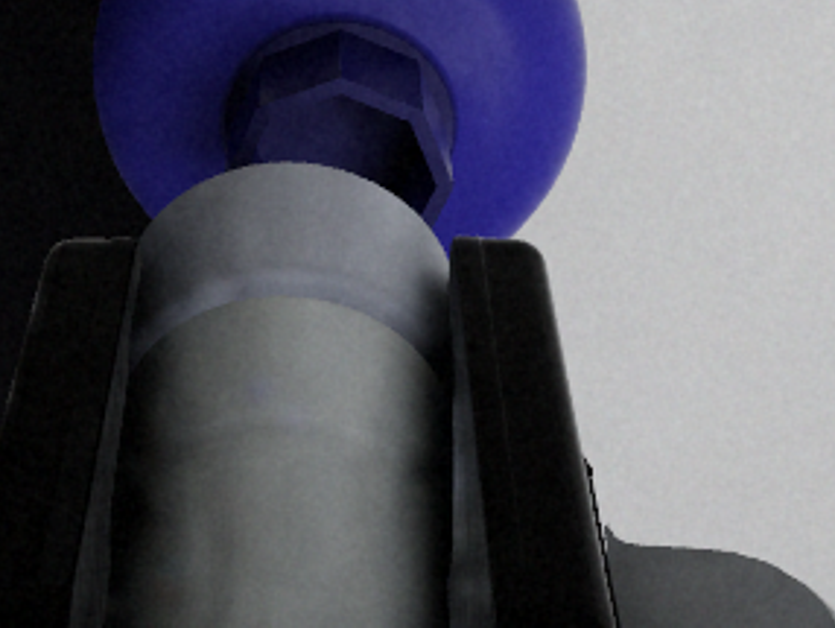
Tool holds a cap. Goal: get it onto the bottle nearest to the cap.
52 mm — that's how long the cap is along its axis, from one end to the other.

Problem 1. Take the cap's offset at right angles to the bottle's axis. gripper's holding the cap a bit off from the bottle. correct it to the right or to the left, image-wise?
to the right
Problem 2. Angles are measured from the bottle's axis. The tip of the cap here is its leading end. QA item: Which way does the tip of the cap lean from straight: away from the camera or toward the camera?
The tip leans 4.6° toward the camera.
